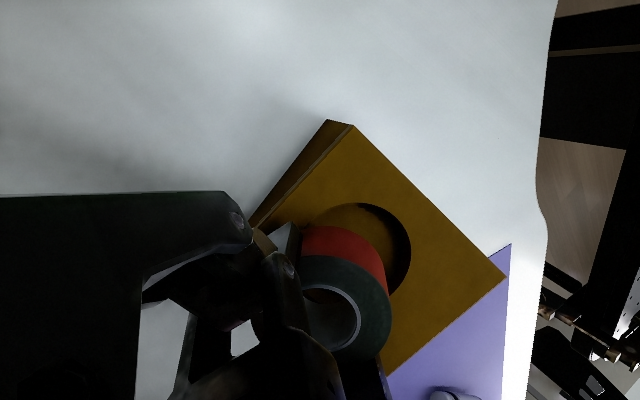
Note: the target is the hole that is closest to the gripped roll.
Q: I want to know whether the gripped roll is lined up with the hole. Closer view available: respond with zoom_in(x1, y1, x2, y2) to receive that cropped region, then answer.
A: zoom_in(170, 110, 460, 400)
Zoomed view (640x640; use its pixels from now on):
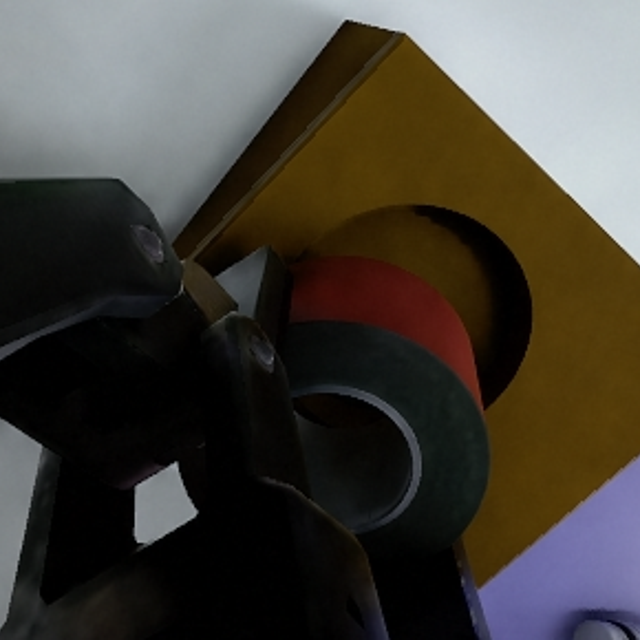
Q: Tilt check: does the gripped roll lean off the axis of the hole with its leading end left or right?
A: Right
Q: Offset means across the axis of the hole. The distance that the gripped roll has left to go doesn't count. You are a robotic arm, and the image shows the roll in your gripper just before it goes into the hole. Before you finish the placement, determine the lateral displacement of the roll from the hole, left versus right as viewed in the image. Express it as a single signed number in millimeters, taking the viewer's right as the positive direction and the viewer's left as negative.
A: -13.5 mm
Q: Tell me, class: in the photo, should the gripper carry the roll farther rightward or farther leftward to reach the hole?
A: It should carry it farther rightward.
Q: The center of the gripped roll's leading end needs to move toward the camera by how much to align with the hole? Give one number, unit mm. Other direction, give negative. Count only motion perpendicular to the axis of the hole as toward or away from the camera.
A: 4.8
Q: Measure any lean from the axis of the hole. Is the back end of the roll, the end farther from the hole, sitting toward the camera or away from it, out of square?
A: Away from it
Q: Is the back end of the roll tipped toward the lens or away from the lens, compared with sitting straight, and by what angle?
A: Away from the lens, 3°
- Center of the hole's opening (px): [402, 328]
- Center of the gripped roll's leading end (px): [341, 373]
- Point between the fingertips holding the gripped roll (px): [318, 395]
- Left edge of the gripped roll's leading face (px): [215, 383]
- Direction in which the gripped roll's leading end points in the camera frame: [0.09, -0.32, 0.94]
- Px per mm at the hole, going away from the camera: 4.5
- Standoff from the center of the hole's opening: 5.6 mm
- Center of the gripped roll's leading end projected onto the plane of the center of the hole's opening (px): [341, 359]
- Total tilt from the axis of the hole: 7°
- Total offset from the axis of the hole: 14.3 mm
